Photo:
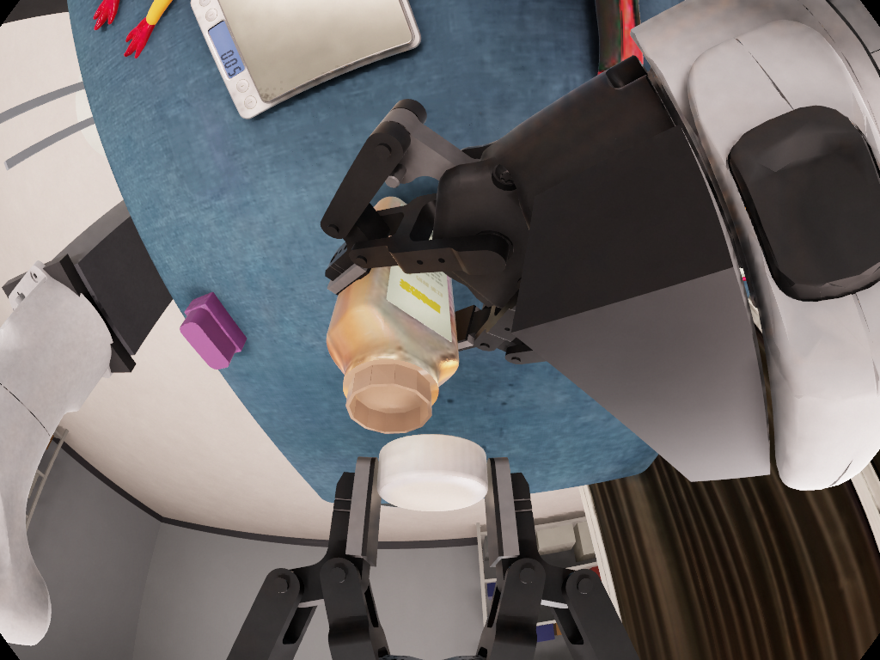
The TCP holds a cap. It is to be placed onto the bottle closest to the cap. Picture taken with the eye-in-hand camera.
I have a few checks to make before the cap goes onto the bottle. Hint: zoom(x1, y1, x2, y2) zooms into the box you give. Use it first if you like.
zoom(230, 250, 540, 560)
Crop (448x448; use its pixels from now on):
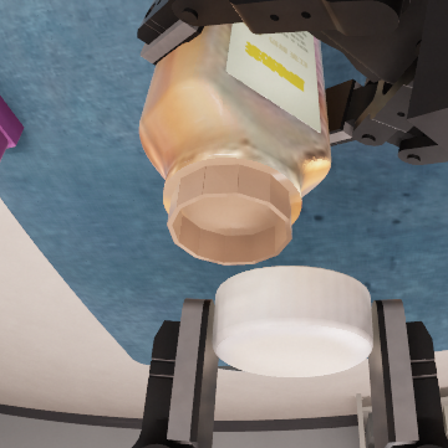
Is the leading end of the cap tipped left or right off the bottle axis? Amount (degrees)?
Right, 1°
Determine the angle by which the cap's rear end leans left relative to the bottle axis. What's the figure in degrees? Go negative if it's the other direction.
+1
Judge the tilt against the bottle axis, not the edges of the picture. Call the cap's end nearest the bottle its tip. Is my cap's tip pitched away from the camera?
No.
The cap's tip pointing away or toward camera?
toward
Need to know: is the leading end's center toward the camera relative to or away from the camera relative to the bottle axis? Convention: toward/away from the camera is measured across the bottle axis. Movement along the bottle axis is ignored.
Away
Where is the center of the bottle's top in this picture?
(229, 232)
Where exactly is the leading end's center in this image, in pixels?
(292, 301)
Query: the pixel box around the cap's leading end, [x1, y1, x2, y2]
[216, 263, 369, 330]
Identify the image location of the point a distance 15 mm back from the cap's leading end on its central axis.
(292, 353)
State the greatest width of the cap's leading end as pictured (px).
154 px
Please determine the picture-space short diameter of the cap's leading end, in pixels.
66 px
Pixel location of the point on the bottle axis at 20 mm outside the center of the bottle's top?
(225, 294)
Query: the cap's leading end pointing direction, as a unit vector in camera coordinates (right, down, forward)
[-0.01, -0.70, 0.71]
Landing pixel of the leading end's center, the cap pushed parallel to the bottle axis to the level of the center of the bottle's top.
(291, 239)
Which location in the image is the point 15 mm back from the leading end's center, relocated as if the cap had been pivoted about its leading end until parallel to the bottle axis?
(293, 352)
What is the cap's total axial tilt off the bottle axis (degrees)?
3°
